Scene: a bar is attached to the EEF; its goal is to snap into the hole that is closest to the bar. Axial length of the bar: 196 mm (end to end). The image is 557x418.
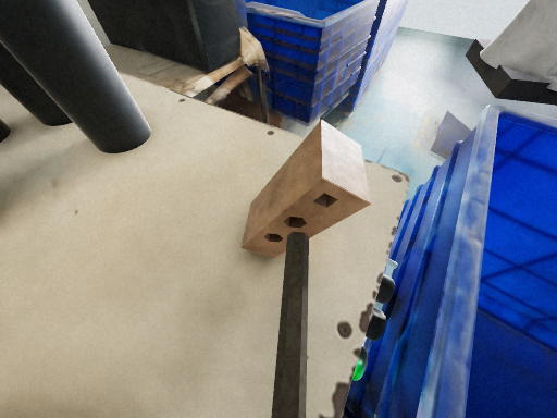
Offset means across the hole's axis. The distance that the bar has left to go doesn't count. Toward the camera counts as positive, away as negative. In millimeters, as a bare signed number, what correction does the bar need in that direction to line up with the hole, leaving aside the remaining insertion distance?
-8.2

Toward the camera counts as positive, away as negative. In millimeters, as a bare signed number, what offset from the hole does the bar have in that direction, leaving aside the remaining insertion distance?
8.2

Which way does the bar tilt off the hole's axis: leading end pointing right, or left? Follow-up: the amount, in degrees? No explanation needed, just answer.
0°

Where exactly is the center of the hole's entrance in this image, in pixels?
(295, 222)

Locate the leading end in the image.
(298, 236)

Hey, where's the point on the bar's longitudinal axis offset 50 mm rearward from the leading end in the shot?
(290, 373)

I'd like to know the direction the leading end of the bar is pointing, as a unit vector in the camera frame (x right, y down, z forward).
[0.10, -0.81, 0.57]

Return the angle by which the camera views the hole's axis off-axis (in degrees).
59°

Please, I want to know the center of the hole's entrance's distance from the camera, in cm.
10.9 cm

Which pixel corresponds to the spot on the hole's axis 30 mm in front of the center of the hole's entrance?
(290, 279)

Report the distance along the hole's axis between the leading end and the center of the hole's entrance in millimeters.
12.5 mm

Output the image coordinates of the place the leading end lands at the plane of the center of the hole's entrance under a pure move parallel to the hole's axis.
(299, 214)

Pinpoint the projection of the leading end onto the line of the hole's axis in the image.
(293, 243)

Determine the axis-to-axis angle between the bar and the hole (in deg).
1°
